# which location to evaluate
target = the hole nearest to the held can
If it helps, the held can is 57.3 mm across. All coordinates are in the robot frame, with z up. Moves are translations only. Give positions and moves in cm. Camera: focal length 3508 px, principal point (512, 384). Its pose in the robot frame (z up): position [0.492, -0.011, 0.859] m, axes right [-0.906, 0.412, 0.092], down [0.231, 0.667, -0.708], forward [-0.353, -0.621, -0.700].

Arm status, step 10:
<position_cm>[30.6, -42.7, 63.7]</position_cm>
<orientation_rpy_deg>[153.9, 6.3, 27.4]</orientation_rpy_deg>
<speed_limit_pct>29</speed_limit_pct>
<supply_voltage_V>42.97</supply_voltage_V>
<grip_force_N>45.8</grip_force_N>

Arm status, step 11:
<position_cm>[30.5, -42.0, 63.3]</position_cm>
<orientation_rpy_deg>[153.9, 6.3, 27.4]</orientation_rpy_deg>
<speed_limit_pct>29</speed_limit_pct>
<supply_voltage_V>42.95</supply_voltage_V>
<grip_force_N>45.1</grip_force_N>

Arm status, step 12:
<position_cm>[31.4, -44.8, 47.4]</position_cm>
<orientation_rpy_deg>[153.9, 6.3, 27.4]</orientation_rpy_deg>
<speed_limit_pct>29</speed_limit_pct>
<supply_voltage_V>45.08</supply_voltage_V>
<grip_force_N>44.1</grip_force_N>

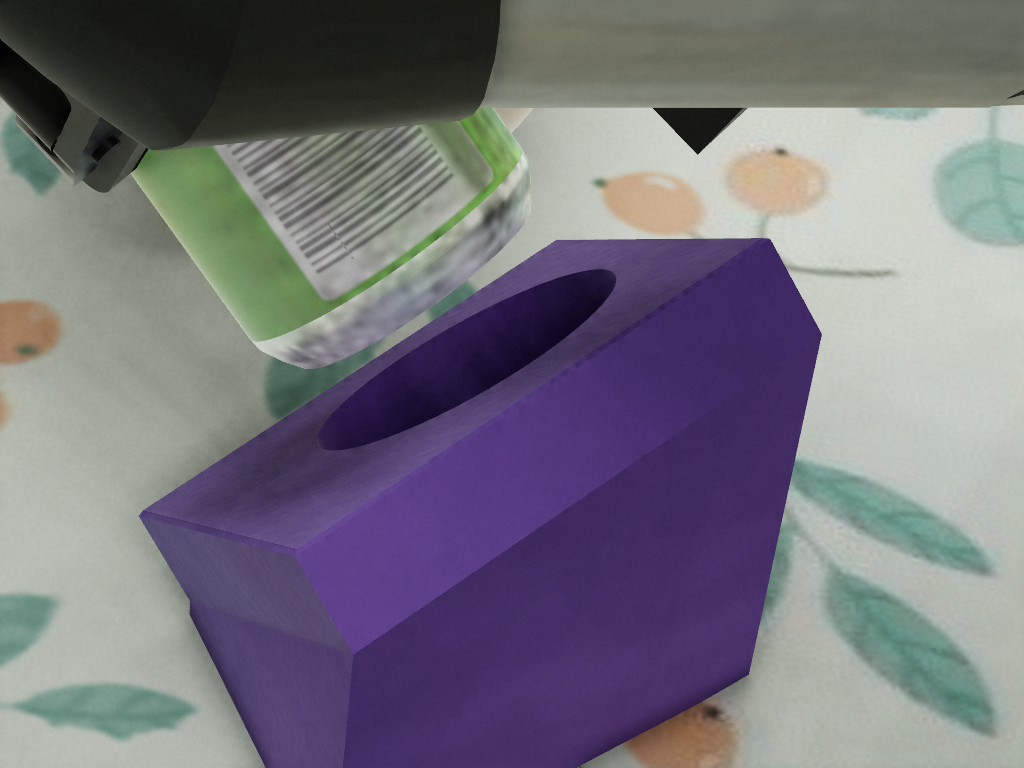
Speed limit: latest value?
29%
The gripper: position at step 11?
[30.5, -42.0, 63.3]
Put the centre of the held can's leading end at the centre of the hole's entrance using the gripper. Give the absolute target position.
[30.9, -43.7, 46.5]
